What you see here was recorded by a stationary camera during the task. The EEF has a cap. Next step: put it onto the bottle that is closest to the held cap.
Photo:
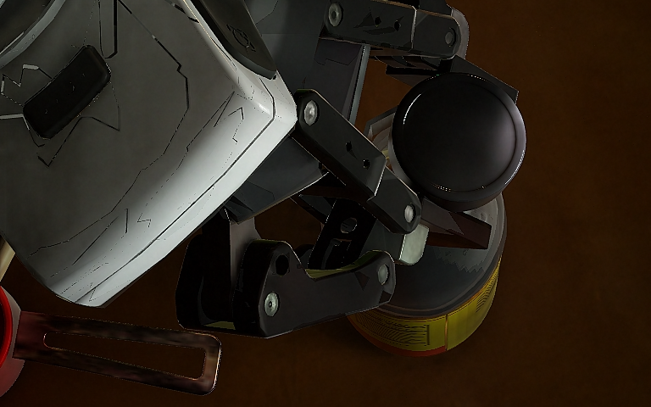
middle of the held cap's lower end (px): (452, 149)
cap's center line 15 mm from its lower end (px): (459, 137)
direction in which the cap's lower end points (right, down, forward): [-0.07, 0.17, 0.98]
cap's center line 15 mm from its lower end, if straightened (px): (452, 136)
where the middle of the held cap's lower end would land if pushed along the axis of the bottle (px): (452, 154)
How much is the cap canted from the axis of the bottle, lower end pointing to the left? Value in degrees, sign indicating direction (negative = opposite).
7
